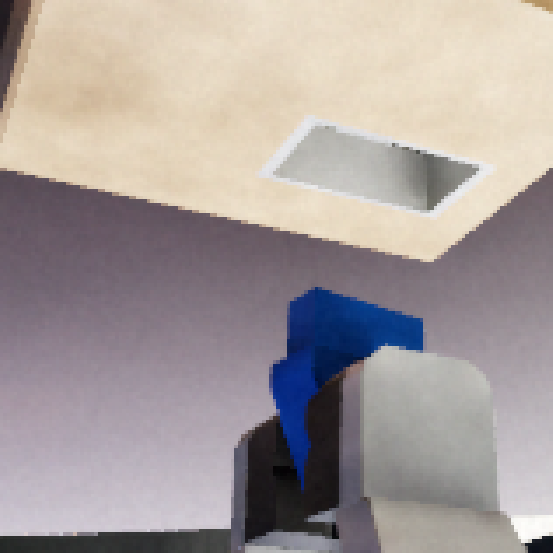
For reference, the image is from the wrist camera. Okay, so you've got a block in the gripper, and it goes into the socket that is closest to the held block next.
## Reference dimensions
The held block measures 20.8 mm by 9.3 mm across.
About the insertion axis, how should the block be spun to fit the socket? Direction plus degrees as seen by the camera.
CCW 9°

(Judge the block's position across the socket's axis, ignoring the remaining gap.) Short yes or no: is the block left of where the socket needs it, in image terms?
Yes
